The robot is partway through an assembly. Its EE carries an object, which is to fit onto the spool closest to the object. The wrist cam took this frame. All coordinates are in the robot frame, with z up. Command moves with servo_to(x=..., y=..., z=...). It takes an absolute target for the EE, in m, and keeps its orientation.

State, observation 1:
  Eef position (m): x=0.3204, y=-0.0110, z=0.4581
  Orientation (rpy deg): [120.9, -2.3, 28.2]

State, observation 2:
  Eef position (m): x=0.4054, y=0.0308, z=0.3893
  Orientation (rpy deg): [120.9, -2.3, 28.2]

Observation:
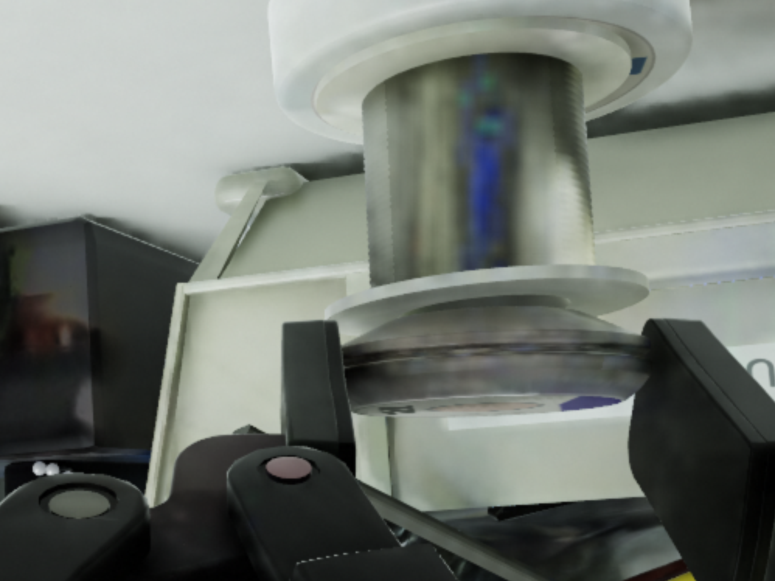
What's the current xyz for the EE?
x=0.4054, y=0.0308, z=0.3893
